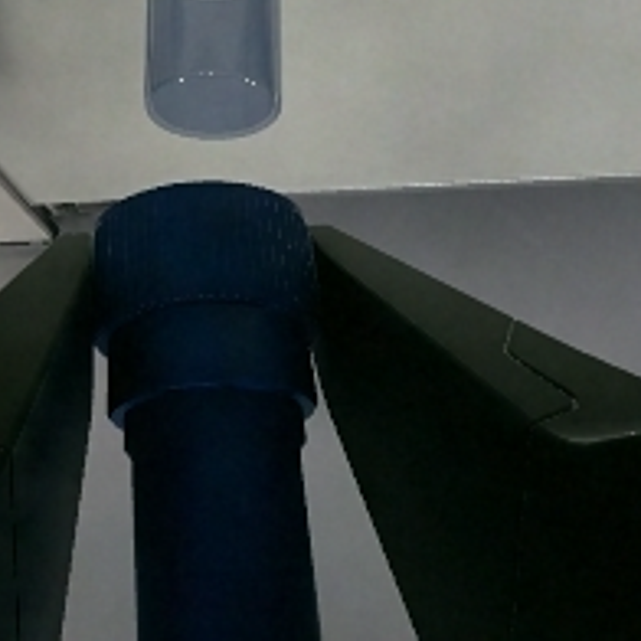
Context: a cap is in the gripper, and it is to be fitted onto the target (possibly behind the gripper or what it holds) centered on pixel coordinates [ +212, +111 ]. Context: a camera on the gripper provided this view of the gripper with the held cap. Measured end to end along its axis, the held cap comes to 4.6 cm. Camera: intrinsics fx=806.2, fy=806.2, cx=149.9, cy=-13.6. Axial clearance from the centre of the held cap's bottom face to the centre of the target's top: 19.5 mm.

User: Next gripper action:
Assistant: Swing the cap's tail end 5° left and 5° away from the camera, pivoting on its leading end. Shift the cap 2 mm right and 3 mm away from the camera. Then slide it straight on.
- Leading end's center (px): [199, 231]
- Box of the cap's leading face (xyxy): [92, 178, 306, 275]
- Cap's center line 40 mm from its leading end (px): [227, 619]
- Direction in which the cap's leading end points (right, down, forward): [-0.03, -0.74, 0.67]
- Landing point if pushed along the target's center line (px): [200, 100]
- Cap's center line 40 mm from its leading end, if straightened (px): [195, 620]
